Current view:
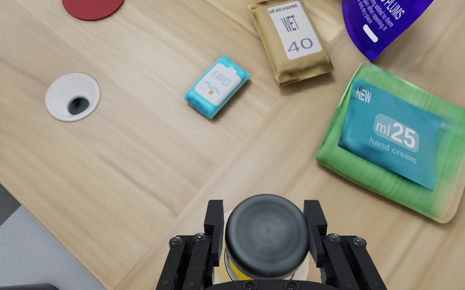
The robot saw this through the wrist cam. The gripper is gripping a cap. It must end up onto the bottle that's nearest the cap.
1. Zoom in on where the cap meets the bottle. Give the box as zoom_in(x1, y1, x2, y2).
zoom_in(180, 130, 340, 290)
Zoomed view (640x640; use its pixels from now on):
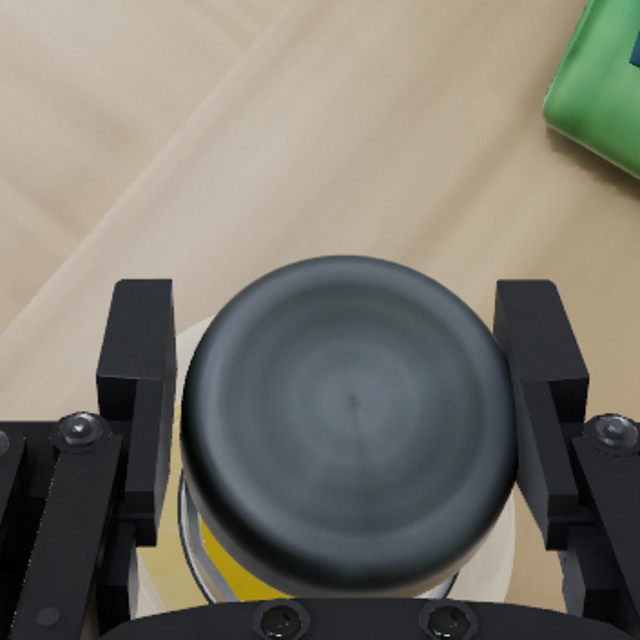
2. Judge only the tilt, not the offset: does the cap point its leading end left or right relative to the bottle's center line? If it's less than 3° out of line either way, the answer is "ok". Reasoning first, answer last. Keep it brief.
Leading end at [345, 436]
10 mm back along its center line: [351, 410]
If it were straight, that would be at [353, 430]
The difference has a component of 0.5 px left
At about 8.38 px/mm, that's 0.5 / 8.38 = 0.1 mm
Its rear end leans asin(0.1 / 10) = 1° that way, so its leading end points right
Final answer: ok
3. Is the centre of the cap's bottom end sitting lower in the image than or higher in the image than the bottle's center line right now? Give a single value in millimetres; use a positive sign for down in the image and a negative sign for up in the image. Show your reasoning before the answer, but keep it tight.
Leading end at [345, 436], bottle at [315, 497]
Gap along the axis ≈ 14.4 mm
Pushed straight on, it lands at [334, 444]
Its miss has a component of 53.7 px up in the image
Scale that way ≈ 7.75 px/mm
Offset = 53.7 / 7.75 = 6.9 mm
Final answer: -6.9
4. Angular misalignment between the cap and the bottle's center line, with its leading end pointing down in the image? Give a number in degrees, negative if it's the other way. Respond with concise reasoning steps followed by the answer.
Leading end at [345, 436]
10 mm back along its center line: [351, 410]
If it were straight, that would be at [353, 430]
The difference has a component of 20.2 px up in the image
At about 8.63 px/mm, that's 20.2 / 8.63 = 2.3 mm
Its rear end leans asin(2.3 / 10) = 13° that way, so its leading end points down in the image
Final answer: 13
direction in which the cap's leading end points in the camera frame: [0.00, 0.53, 0.84]
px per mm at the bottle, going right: 7.5
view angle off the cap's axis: 18°
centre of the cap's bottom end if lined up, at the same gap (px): [324, 494]
